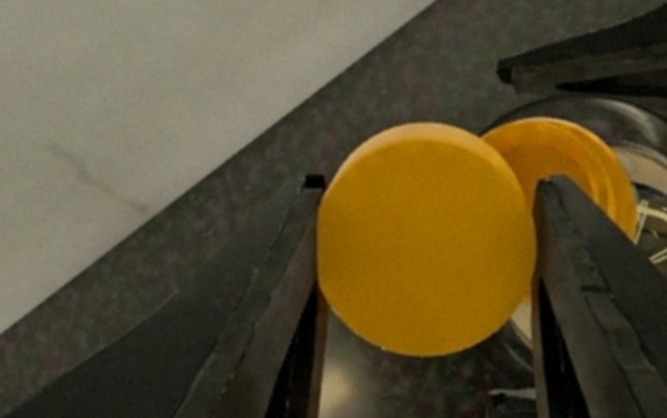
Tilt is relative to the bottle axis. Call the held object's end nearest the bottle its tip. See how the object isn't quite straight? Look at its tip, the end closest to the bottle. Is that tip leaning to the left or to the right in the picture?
Left
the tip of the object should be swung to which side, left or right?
right
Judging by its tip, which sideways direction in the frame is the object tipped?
Left
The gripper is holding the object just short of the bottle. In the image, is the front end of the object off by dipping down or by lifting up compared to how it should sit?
up
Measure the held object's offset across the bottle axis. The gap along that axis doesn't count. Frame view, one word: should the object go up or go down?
up
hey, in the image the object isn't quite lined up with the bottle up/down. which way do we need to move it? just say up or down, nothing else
up
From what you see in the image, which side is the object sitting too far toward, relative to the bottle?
The left
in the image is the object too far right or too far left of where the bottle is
too far left
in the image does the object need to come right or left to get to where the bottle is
right
